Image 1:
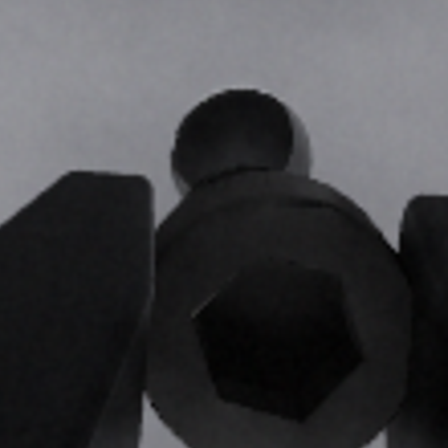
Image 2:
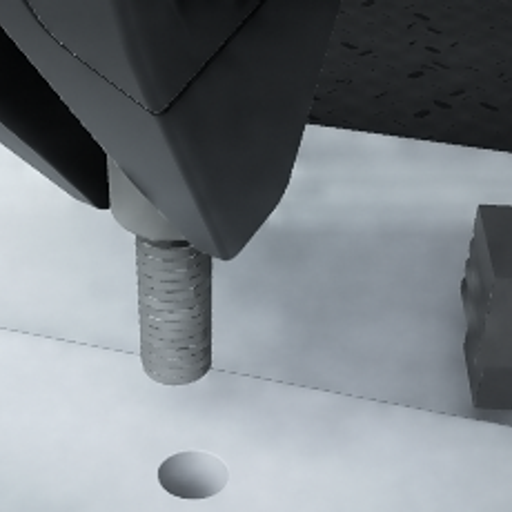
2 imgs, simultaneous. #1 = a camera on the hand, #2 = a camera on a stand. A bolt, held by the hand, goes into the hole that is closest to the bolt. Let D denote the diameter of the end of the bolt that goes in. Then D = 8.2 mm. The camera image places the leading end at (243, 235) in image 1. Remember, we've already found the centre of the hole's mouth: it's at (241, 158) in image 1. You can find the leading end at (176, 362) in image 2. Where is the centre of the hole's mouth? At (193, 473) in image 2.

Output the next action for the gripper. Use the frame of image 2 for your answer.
Shift the bolt 2.2 mm right and 1.5 mm away from the camera. Then push it straight in.
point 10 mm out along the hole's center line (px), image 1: (250, 175)
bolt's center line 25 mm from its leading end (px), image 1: (273, 323)
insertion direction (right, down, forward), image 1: [-0.03, -0.02, 1.00]
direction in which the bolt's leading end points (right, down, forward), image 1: [-0.03, -0.04, 1.00]
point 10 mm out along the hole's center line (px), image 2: (194, 414)
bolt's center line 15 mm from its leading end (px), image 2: (174, 252)
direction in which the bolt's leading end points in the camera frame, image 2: [0.00, 0.73, 0.68]
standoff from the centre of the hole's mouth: 19.2 mm
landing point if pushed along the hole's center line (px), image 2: (176, 481)
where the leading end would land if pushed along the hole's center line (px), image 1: (226, 195)
